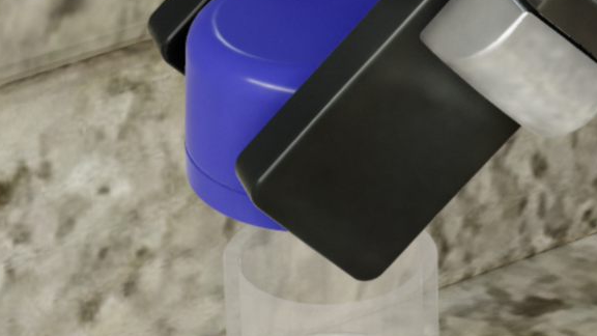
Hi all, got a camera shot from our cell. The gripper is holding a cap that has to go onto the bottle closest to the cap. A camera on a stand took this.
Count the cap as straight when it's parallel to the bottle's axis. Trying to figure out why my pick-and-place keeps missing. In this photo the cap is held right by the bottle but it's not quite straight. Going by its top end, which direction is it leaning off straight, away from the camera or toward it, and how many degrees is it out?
Toward the camera, 2°

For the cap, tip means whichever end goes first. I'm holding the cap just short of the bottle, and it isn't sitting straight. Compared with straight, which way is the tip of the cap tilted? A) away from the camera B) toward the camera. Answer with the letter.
A

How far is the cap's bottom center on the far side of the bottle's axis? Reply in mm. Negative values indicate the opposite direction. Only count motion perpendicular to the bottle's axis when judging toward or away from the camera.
6.4

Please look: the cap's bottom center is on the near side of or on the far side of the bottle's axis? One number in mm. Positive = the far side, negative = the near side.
6.4

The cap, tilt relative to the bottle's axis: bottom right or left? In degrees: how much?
left, 1°

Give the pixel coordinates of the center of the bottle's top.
(329, 256)

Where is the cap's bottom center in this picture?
(312, 167)

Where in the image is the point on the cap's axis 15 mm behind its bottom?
(310, 55)

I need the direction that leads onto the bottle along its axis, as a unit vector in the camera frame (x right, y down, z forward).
[0.05, 0.87, 0.50]

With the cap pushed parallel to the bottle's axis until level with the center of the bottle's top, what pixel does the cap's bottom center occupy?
(314, 229)
